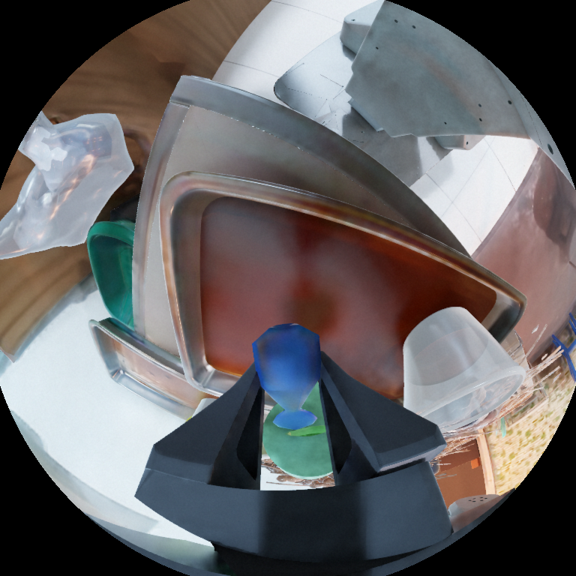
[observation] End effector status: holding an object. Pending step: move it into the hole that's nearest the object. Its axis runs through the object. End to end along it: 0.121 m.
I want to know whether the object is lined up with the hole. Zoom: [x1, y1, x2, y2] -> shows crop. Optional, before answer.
[230, 320, 360, 450]
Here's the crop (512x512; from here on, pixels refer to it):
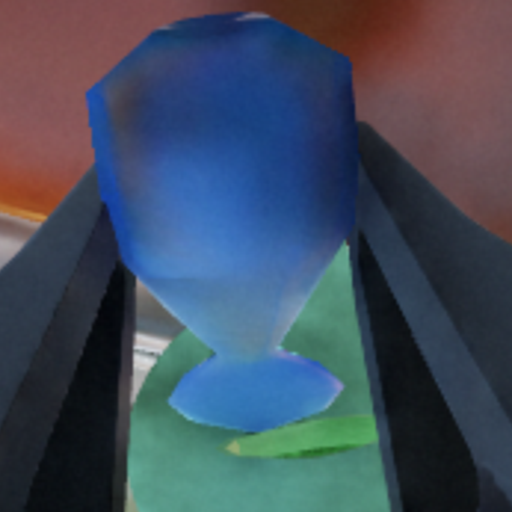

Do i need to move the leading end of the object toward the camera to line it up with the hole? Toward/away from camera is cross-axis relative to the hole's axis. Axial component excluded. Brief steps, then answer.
Leading end at (260, 425), hole at (317, 438)
Gap along the axis ≈ 1.4 mm
Pushed straight in, it lands at (260, 426)
Its miss has a component of 14.3 px away from the camera
Scale that way ≈ 4.25 px/mm
Offset = 14.3 / 4.25 = 3.4 mm
So: yes

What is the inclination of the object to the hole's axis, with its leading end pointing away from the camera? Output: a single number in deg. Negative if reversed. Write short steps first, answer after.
If it were straight, the object would be seen about 17° from end-on
It's seen about 17° from end-on
Its tail end leans 17 - 17 = 0°
So: 0

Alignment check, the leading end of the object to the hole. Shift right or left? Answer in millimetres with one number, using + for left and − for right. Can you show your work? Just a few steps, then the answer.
Leading end at (260, 425), hole at (317, 438)
Gap along the axis ≈ 1.4 mm
Pushed straight in, it lands at (260, 426)
Its miss has a component of 56.4 px left
Scale that way ≈ 4.79 px/mm
Offset = 56.4 / 4.79 = 11.8 mm
So: -11.8
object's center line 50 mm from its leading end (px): (249, 338)
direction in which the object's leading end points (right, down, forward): [0.06, 0.82, 0.57]
